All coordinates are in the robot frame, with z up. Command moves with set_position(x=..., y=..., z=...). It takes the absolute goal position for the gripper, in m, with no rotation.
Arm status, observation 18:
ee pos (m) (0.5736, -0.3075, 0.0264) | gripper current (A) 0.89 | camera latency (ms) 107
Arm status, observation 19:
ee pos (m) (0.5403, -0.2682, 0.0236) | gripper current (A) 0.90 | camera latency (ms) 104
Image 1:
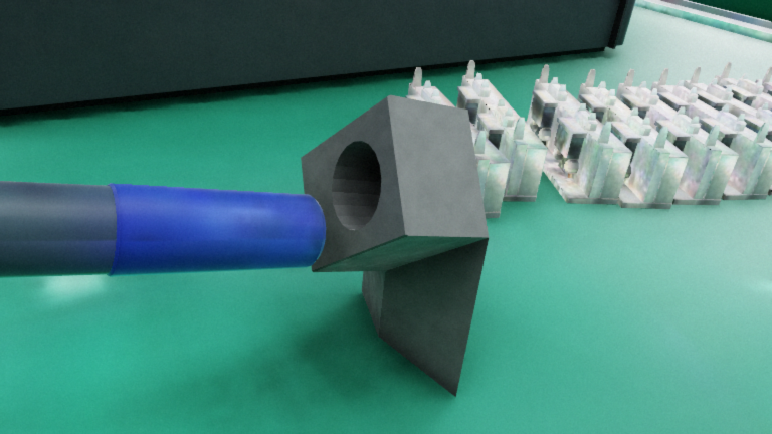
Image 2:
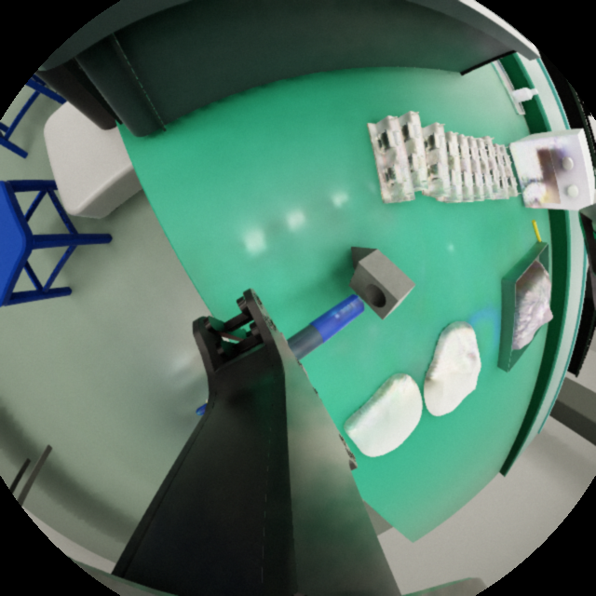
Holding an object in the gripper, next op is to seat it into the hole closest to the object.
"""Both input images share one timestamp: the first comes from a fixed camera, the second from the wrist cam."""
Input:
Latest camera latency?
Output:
104 ms
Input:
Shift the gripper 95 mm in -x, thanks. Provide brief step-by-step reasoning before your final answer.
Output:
Now at (0.5403, -0.2682, 0.0236)
Move by (-0.0950, 0.0000, 0.0000)
x: 0.5403 - 0.0950 = 0.4453
y: -0.2682 + 0.0000 = -0.2682
z: 0.0236 + 0.0000 = 0.0236
Final answer: set_position(x=0.4453, y=-0.2682, z=0.0236)
